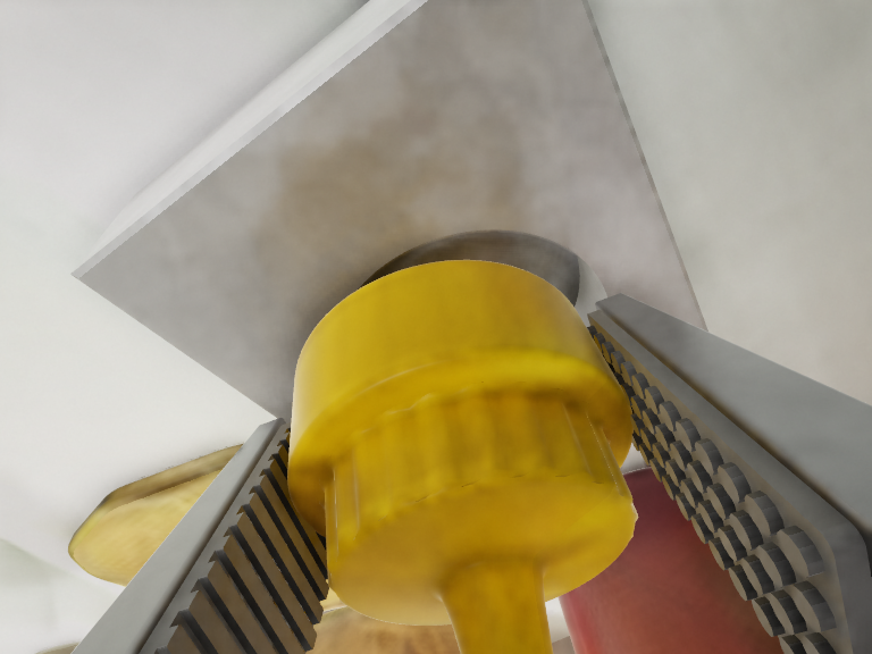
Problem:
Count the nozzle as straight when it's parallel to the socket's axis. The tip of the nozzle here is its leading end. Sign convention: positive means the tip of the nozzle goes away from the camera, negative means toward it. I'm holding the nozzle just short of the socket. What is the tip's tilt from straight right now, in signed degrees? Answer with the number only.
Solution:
-3

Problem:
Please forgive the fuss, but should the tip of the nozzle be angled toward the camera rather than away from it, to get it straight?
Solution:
No

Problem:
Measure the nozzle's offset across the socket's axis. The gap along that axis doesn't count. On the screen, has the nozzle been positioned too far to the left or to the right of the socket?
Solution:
It has been positioned too far to the left.

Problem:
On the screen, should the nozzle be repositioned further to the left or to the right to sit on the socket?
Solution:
It should be repositioned further to the right.

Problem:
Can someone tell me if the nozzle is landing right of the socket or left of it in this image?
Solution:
It's landing left of it.
